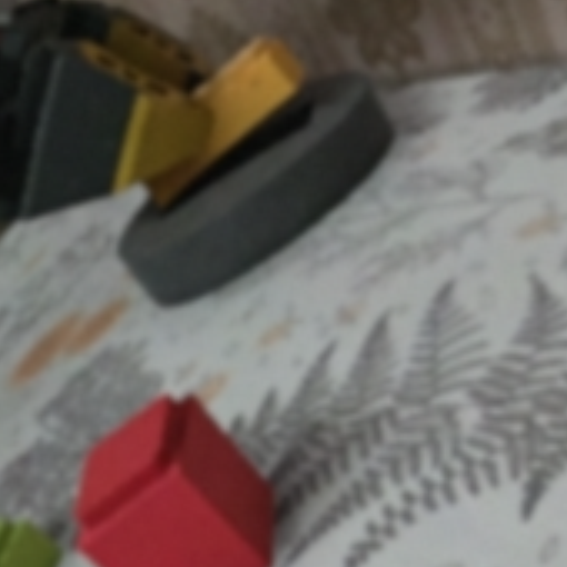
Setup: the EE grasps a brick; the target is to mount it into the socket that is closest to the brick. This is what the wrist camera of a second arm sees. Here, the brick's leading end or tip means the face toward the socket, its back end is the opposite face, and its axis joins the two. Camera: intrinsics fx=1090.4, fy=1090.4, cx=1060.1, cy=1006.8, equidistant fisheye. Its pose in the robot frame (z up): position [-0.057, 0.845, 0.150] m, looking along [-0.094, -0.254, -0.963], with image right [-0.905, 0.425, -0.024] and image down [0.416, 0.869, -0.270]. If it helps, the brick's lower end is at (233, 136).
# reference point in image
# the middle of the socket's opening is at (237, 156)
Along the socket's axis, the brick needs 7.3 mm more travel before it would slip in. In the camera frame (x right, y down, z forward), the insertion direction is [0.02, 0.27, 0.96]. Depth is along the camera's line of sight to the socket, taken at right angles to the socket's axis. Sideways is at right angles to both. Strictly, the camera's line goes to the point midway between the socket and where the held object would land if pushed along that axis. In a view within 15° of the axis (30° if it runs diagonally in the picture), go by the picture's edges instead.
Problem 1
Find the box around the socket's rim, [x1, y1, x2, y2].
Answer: [159, 97, 315, 222]

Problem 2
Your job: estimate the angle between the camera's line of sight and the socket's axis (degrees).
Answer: 75 deg

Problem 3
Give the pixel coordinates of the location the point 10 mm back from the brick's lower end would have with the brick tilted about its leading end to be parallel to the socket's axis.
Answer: (221, 117)

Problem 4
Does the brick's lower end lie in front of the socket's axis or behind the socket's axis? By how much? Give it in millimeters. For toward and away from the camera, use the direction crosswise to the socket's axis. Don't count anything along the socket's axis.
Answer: Unclear from this view: probably between 0.0 mm and 23.0 mm behind. I'd look again from closer, or from another side.

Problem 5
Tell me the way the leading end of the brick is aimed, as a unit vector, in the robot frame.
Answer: [-0.18, 0.08, -0.98]

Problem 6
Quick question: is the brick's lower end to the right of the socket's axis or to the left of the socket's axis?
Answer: Right

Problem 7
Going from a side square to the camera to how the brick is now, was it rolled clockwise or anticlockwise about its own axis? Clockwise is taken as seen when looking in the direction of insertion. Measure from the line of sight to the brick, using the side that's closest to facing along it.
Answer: Clockwise

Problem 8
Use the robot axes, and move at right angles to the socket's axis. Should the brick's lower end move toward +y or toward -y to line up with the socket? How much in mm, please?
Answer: Hard to tell from this view: probably between 0.0 mm and 15.0 mm +y. A closer look or another angle would help.

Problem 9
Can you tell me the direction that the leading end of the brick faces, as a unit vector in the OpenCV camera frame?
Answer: [0.22, 0.26, 0.94]

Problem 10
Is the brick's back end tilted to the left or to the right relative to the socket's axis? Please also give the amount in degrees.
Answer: Left, 9 deg

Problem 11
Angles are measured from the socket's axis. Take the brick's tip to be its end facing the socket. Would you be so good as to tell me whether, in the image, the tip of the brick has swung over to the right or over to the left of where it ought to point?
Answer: It has swung 9° over to the right.

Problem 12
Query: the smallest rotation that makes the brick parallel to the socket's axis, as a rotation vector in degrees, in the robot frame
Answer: [-5, -10, 0]

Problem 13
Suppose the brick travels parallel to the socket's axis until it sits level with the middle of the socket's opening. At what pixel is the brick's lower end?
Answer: (241, 150)

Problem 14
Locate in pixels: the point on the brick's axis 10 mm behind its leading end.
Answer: (217, 119)
